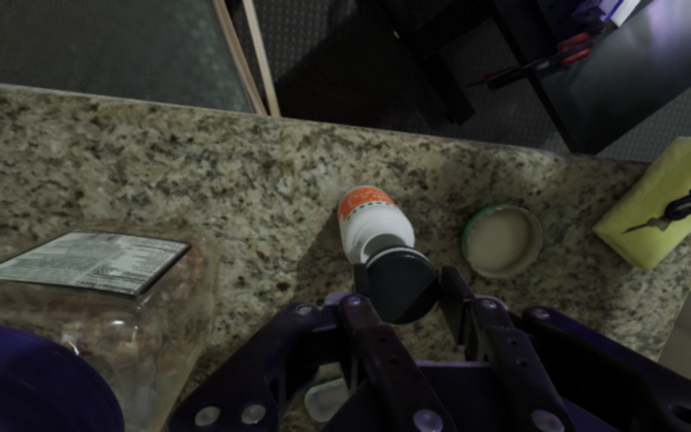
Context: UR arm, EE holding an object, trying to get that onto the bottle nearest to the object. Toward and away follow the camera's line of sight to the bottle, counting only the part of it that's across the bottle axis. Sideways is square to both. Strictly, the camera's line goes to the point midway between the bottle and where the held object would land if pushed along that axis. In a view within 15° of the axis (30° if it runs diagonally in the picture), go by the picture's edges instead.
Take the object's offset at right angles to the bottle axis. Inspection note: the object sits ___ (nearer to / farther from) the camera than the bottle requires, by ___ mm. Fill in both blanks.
Farther from, 2 mm

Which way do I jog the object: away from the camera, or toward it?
toward

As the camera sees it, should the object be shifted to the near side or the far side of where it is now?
the near side

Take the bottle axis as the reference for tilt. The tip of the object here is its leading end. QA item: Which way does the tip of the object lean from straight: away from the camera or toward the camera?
The tip leans 4° away from the camera.

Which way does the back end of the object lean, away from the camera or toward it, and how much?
Toward the camera, 4 degrees.
